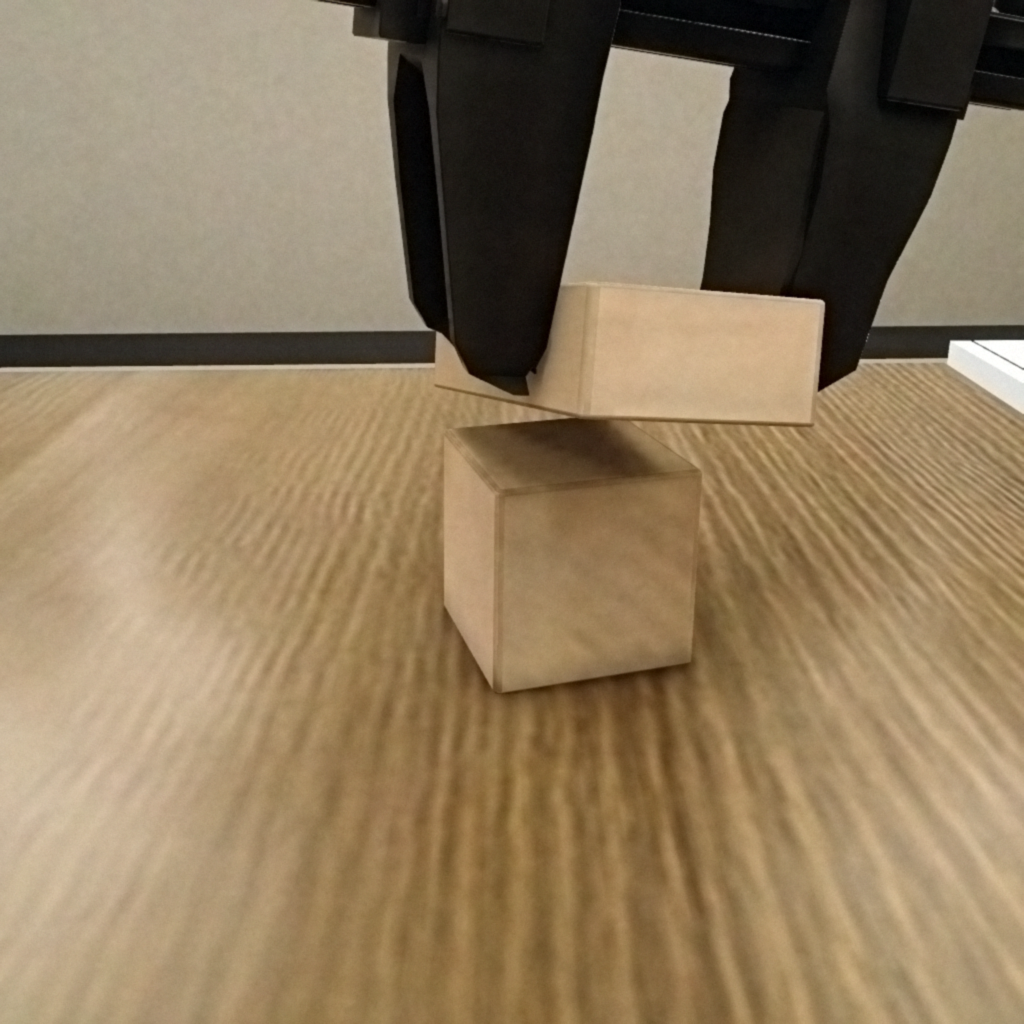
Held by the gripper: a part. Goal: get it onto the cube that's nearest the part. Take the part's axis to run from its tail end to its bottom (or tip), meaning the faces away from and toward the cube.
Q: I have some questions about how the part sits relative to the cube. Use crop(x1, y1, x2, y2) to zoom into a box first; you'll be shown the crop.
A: crop(310, 100, 930, 720)
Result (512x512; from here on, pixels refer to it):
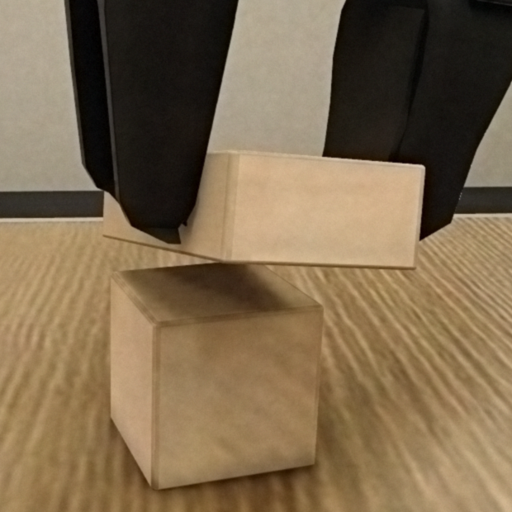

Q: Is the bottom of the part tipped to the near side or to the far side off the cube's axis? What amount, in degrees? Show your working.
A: If it were straight, the part would be seen about 75° from end-on
It's seen about 87° from end-on
Its tail end leans 87 - 75 = 12° to the far side, so its bottom points to the near side
=> Near side, 12 deg

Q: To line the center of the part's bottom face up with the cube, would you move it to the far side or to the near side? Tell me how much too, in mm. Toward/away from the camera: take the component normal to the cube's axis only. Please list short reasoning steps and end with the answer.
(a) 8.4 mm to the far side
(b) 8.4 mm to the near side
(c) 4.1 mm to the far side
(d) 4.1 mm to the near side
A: Bottom at (235, 251), cube at (211, 287)
Gap along the axis ≈ 8.7 mm
Pushed straight on, it lands at (234, 302)
Its miss has a component of 15.4 px to the near side
Scale that way ≈ 1.83 px/mm
Offset = 15.4 / 1.83 = 8.4 mm
=> a

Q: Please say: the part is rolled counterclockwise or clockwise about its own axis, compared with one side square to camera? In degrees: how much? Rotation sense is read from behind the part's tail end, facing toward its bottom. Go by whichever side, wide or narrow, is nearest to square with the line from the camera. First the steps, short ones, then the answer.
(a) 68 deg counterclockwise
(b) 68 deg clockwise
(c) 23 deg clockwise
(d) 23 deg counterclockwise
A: Across its bottom, its midline runs from (150, 247) to (314, 254)
Square to the camera, that would run from (146, 245) to (324, 256)
So it's rolled about 23° counterclockwise
=> d

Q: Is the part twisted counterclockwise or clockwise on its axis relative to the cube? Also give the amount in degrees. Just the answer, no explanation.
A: Counterclockwise, 2 deg
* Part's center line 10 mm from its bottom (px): (239, 188)
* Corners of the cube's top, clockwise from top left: (108, 270), (257, 257), (327, 305), (153, 324)
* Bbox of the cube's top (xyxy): [108, 257, 327, 324]
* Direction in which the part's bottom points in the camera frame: [-0.06, 0.99, 0.15]
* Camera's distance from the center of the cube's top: 16.1 cm
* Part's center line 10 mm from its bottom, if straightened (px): (236, 189)
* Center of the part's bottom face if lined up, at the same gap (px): (211, 237)
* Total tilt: 13 deg
